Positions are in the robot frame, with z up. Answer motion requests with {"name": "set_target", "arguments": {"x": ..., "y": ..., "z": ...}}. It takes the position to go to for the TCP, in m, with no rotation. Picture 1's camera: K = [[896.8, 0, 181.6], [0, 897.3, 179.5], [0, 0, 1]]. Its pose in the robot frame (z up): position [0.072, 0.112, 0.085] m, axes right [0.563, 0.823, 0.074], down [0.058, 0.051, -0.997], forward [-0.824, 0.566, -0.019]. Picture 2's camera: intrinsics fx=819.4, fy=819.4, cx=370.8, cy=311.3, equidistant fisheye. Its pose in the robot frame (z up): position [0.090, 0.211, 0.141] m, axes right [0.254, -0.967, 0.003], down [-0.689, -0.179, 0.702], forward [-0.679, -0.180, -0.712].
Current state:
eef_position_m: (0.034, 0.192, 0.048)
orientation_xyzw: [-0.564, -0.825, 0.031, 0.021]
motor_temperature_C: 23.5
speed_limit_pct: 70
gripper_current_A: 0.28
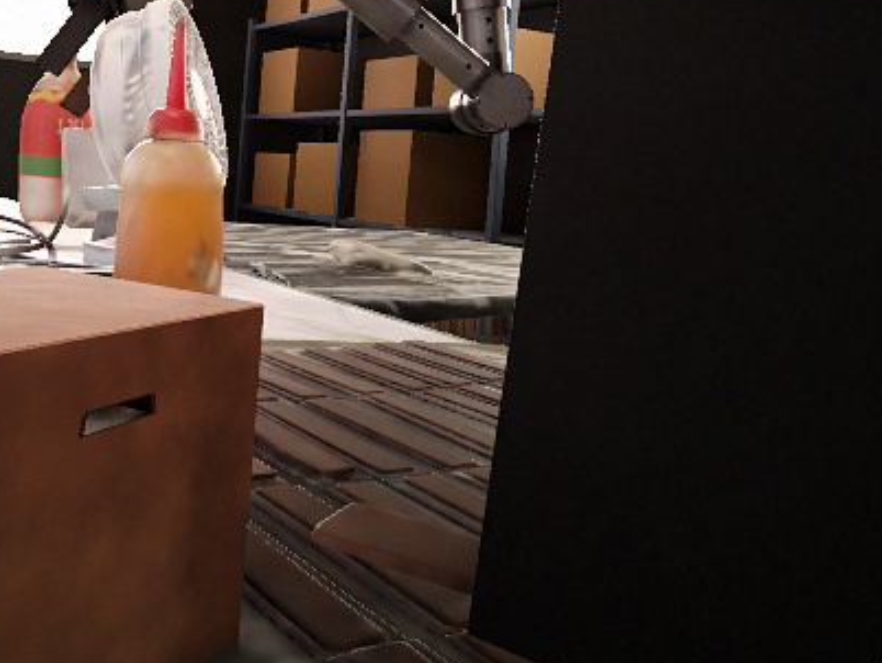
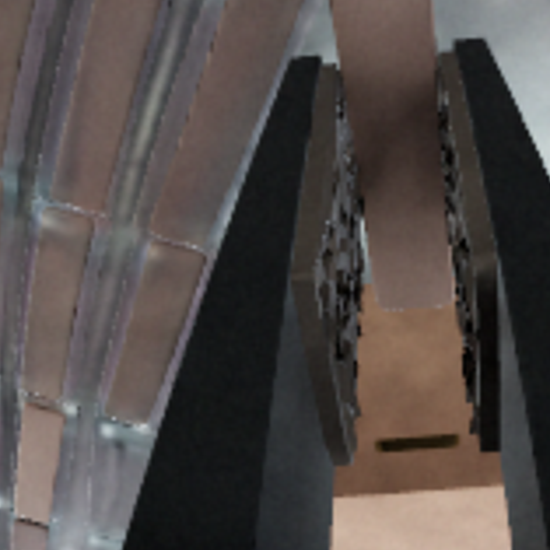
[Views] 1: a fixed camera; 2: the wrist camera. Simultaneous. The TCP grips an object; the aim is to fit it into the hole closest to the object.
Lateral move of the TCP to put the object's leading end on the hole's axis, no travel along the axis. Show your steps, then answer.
Now at (0.034, 0.192, 0.048)
Move by (-0.001, 0.002, 0.004)
x: 0.034 - 0.001 = 0.033
y: 0.192 + 0.002 = 0.194
z: 0.048 + 0.004 = 0.052
=> {"name": "set_target", "arguments": {"x": 0.033, "y": 0.194, "z": 0.052}}
